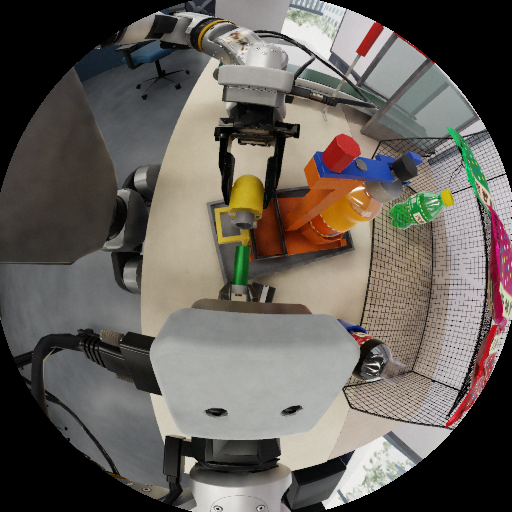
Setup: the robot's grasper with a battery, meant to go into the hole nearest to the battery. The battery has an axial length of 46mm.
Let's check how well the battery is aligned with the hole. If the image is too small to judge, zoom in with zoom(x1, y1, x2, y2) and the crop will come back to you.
zoom(200, 200, 310, 310)
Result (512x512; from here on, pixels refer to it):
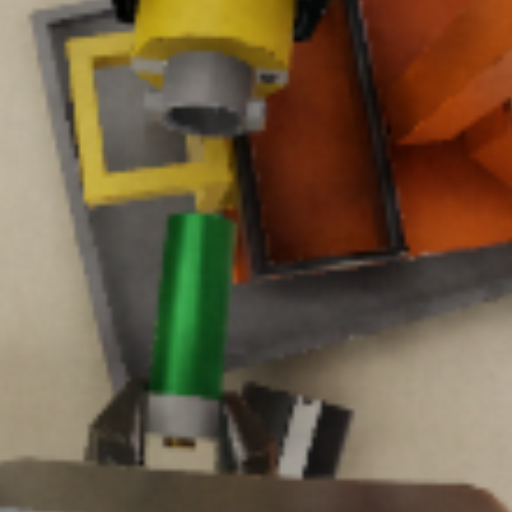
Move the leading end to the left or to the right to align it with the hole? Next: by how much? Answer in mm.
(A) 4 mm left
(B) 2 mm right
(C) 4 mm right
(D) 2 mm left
D
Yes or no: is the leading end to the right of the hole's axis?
Yes
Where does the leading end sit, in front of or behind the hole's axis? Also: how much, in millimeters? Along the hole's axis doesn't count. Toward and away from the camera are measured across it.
Can't tell exactly from this view: probably between 13 mm in front and 1 mm in front. I'd look again from closer, or from another side.
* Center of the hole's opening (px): [203, 121]
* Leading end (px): [201, 220]
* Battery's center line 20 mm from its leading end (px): [191, 317]
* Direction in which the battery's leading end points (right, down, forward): [0.09, -0.97, 0.21]
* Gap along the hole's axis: 22 mm
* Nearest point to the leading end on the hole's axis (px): [192, 222]
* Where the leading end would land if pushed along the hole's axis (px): [212, 118]
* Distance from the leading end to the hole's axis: 3 mm
